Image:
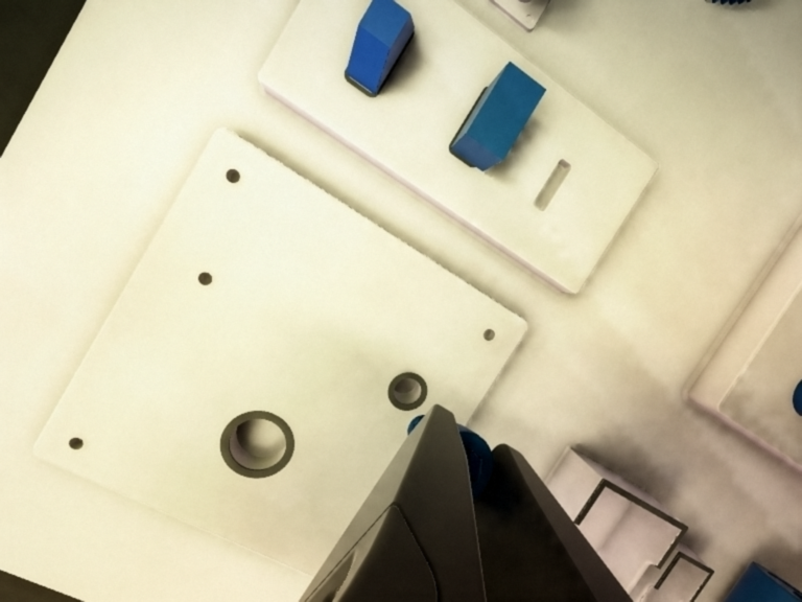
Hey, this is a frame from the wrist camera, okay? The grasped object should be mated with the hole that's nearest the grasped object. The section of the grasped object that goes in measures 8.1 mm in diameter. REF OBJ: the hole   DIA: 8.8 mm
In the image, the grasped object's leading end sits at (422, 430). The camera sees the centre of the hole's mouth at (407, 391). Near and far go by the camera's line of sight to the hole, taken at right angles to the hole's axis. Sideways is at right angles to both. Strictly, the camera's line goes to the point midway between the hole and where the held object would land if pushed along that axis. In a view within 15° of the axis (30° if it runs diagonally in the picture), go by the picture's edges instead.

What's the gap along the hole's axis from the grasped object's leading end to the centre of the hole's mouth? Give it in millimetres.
26 mm

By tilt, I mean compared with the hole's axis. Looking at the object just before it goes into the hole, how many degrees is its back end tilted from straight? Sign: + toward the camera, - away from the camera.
+11°

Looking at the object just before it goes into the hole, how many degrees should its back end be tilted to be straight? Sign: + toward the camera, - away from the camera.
-11°

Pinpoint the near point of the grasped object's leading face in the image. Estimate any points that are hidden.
(416, 415)

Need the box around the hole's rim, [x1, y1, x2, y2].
[394, 378, 421, 404]

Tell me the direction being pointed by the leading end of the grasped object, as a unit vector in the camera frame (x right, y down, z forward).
[-0.20, 0.10, 0.97]

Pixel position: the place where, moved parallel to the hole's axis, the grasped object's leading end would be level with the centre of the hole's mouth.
(407, 392)
